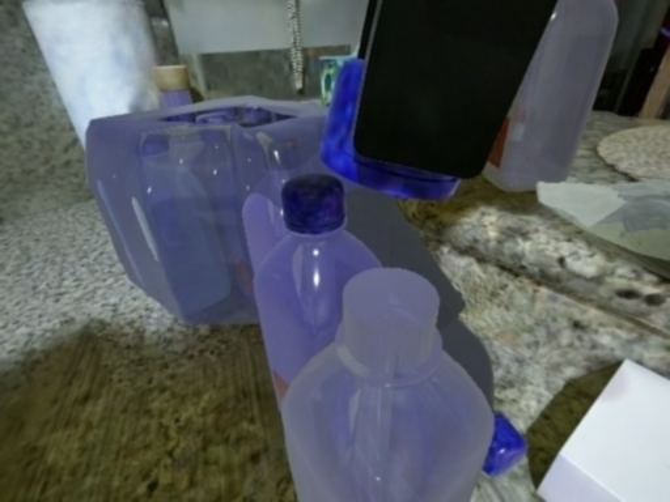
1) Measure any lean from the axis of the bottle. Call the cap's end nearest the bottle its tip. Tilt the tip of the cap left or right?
Right
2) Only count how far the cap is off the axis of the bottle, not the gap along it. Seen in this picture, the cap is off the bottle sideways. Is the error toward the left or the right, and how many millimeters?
Toward the left, 2.1 mm
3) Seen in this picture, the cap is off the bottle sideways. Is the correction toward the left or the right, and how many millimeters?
Toward the right, 2.1 mm
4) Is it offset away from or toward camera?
Away
